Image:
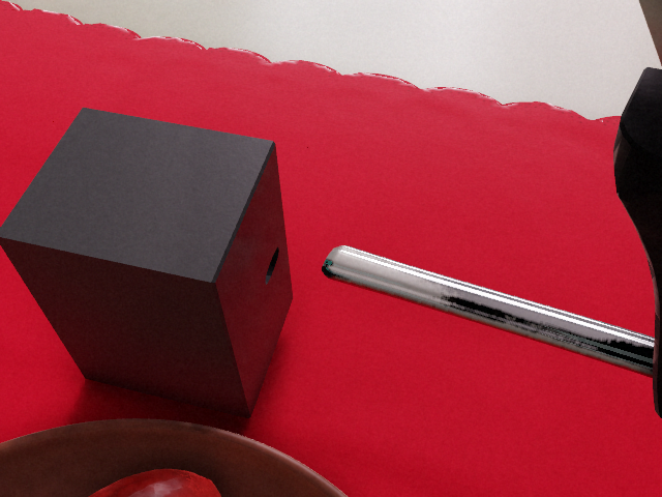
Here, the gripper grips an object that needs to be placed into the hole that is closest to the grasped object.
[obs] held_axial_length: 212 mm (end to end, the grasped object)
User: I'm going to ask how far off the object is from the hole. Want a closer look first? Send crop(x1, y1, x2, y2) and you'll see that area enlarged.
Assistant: crop(220, 110, 500, 390)
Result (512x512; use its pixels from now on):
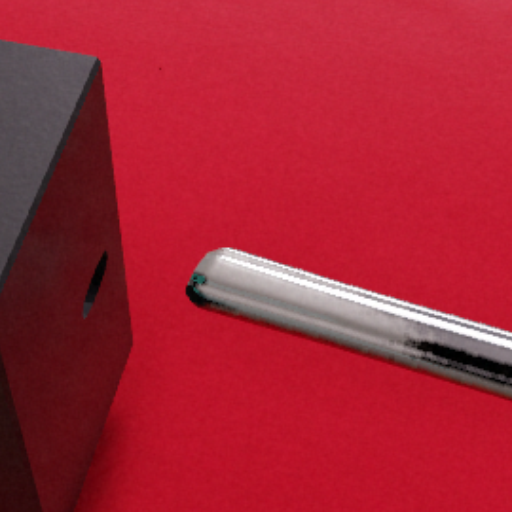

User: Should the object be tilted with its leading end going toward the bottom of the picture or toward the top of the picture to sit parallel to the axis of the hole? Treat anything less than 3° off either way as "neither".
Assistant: down

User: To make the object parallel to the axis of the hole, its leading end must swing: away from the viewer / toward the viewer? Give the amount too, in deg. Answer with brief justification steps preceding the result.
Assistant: If it were straight, the object would be seen about 80° from end-on
It's seen about 65° from end-on
Its rear end leans 80 - 65 = 15° toward the viewer, so its leading end points away from the viewer
Answer: 15° toward

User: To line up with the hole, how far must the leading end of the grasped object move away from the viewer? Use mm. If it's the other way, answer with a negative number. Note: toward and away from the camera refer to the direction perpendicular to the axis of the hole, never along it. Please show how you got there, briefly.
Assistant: Leading end at [198, 272], hole at [95, 284]
Gap along the axis ≈ 15.2 mm
Pushed straight in, it lands at [94, 251]
Its miss has a component of 7.2 px toward the viewer
Scale that way ≈ 1.73 px/mm
Offset = 7.2 / 1.73 = 4.2 mm
Answer: 4.2

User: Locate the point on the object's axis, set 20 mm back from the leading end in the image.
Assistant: [329, 313]

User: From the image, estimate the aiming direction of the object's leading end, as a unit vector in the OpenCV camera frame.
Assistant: [-0.87, -0.27, 0.42]

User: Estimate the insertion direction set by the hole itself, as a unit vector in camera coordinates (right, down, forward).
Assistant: [-0.97, -0.19, 0.17]

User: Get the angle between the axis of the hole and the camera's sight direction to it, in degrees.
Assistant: 76

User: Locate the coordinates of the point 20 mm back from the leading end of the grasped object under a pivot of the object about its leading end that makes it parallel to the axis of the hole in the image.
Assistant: [340, 301]
